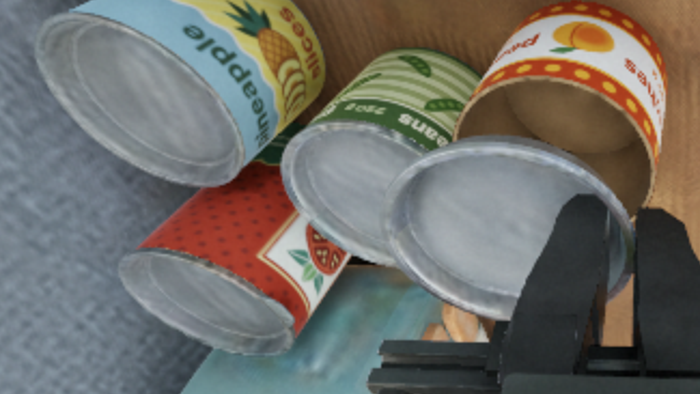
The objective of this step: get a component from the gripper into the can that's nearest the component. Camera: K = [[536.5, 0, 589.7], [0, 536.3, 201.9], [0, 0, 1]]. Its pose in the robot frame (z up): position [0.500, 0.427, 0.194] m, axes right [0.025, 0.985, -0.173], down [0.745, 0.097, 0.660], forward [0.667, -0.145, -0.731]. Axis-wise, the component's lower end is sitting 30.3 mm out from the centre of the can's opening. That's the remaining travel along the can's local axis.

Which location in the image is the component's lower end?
[514, 224]
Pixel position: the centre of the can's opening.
[552, 168]
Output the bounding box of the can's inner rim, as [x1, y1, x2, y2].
[457, 80, 650, 238]
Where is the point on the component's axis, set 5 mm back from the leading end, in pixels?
[511, 238]
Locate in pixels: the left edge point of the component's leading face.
[404, 191]
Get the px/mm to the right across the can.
3.2
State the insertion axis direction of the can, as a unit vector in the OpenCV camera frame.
[0.17, -0.66, 0.73]
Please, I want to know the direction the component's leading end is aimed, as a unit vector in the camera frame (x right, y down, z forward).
[0.09, -0.68, 0.73]
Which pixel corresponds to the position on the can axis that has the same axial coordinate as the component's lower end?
[528, 235]
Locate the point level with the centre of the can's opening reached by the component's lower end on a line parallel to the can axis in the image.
[541, 158]
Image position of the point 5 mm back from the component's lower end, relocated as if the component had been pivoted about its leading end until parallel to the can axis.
[509, 237]
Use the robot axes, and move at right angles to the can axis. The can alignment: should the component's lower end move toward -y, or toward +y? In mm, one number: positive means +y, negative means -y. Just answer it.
+3.3
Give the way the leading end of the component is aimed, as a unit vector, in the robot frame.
[-0.01, -0.09, -1.00]
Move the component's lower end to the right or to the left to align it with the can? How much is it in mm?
right, 4.4 mm
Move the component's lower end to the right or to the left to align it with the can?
right
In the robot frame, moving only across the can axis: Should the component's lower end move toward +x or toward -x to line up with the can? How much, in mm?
+x, 3.7 mm
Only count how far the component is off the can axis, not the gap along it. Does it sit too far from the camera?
No.
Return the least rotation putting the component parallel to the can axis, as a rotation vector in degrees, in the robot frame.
[5, -1, 0]
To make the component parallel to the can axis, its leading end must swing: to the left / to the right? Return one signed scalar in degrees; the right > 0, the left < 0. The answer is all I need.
+5
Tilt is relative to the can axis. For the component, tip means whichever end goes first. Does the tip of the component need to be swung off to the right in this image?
Yes.
